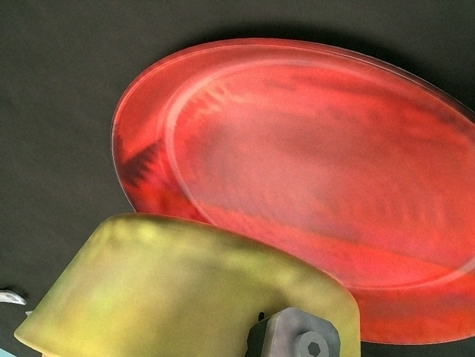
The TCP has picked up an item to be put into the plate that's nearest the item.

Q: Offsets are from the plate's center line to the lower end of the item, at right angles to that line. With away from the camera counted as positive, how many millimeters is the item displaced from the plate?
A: -17.0 mm

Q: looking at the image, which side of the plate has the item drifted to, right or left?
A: left

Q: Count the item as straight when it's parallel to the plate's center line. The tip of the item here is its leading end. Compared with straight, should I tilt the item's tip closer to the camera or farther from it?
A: Farther from the camera.

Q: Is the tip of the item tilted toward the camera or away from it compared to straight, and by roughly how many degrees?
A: Toward the camera, 16°

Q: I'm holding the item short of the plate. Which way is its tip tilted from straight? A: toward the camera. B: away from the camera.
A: A

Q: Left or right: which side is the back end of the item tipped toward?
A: Right

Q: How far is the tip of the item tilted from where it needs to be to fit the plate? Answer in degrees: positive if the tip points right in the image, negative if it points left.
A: -6°
